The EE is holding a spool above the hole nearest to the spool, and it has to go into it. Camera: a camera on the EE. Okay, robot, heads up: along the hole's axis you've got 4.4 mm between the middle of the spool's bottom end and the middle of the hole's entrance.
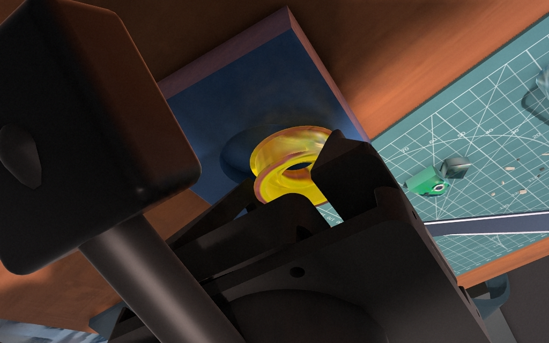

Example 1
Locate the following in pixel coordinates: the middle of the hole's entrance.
[268, 159]

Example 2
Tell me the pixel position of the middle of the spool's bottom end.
[296, 157]

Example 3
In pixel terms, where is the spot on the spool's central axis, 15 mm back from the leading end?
[302, 181]

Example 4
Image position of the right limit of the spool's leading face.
[343, 149]

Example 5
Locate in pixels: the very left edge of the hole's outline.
[220, 165]

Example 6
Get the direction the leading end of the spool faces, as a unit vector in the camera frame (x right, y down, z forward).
[-0.15, -0.80, 0.58]

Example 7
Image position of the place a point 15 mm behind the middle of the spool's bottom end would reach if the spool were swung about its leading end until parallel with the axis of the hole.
[300, 180]

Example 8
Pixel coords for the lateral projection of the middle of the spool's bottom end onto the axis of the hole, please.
[268, 165]

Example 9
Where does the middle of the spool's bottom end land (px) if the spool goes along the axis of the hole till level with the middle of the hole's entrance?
[295, 151]

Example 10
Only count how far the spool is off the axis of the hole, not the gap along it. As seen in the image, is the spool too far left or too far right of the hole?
Too far right

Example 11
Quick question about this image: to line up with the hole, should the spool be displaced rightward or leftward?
It should be displaced leftward.

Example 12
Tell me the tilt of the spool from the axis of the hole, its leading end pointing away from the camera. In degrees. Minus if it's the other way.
-4

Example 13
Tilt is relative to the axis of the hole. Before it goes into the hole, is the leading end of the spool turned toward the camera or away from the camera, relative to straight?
toward

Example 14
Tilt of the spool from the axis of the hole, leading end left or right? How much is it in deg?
Left, 3°

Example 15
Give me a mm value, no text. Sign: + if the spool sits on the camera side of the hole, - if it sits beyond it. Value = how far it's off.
2.9

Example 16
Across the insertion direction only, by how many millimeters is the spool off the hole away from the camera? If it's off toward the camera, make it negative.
-2.9 mm
